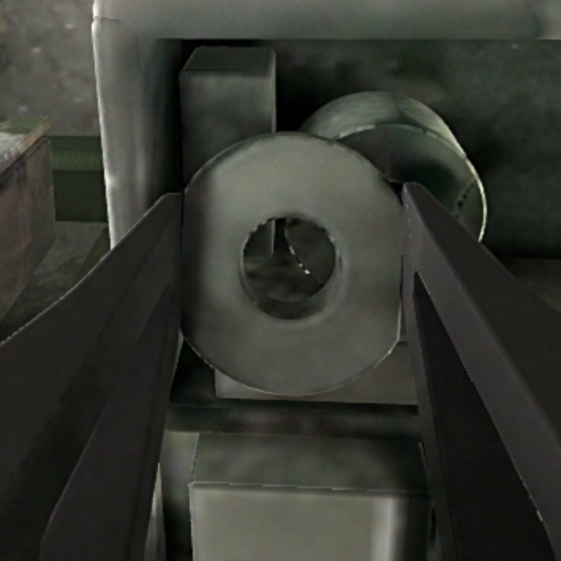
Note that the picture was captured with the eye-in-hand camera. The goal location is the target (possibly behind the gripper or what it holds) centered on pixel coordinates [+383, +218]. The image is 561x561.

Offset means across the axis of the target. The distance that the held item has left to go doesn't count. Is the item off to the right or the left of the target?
It's off to the left.
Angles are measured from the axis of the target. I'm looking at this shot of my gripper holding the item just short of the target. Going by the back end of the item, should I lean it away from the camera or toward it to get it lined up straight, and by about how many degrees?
Away from the camera, 15°
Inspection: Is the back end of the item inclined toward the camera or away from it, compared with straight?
The back end is inclined 15° toward the camera.
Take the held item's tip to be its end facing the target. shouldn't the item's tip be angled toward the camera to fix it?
yes
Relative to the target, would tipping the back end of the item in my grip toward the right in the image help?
No
